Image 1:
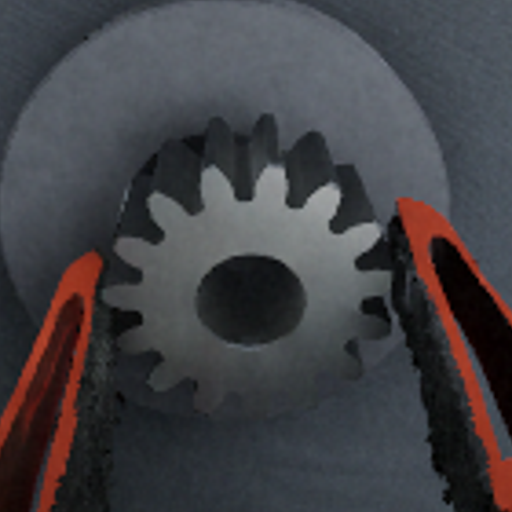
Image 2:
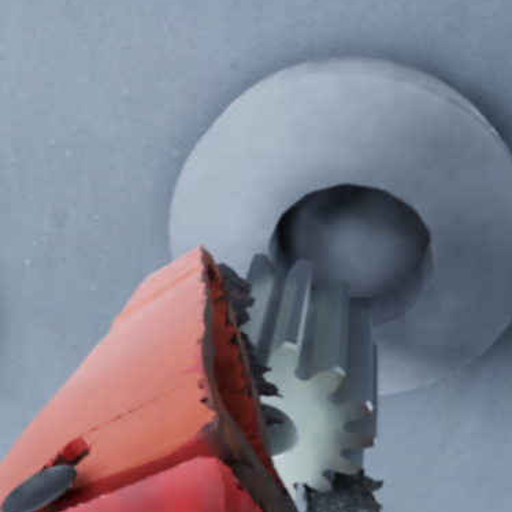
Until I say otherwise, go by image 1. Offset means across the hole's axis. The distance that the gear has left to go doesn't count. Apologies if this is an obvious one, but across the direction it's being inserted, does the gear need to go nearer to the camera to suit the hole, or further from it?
further
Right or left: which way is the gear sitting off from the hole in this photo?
right
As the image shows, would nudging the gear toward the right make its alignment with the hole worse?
Yes
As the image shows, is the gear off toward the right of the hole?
Yes
